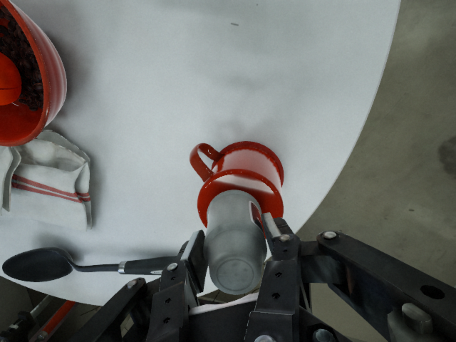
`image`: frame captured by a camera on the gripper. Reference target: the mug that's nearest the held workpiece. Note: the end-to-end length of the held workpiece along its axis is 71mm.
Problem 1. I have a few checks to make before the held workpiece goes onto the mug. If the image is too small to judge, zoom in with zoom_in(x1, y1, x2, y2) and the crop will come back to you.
zoom_in(140, 100, 360, 320)
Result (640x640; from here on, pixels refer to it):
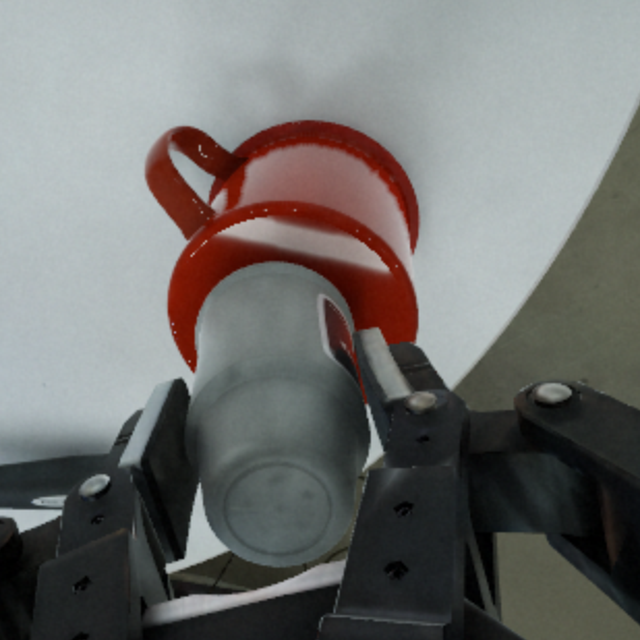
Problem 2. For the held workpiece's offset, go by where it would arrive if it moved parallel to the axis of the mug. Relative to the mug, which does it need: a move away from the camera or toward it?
away
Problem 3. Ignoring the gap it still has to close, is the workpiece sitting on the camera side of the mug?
Yes
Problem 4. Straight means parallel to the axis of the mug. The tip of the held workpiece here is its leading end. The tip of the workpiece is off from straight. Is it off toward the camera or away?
away
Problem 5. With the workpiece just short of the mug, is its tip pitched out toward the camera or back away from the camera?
Back away from the camera
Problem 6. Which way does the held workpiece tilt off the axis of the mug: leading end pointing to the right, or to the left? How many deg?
left, 6°
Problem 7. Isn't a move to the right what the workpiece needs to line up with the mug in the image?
Yes
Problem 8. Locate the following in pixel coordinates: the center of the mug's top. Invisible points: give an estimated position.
(286, 325)
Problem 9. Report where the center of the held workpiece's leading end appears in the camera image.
(274, 334)
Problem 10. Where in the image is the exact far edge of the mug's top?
(264, 419)
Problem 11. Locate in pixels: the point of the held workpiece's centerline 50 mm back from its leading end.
(275, 438)
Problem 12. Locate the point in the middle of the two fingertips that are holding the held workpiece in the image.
(277, 388)
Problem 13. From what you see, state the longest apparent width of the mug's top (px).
249 px
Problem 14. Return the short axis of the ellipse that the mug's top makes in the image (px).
210 px
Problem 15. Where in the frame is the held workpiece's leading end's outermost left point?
(197, 318)
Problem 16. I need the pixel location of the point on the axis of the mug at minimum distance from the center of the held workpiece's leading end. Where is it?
(281, 345)
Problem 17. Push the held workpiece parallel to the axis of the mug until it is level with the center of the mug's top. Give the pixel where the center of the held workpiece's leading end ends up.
(279, 313)
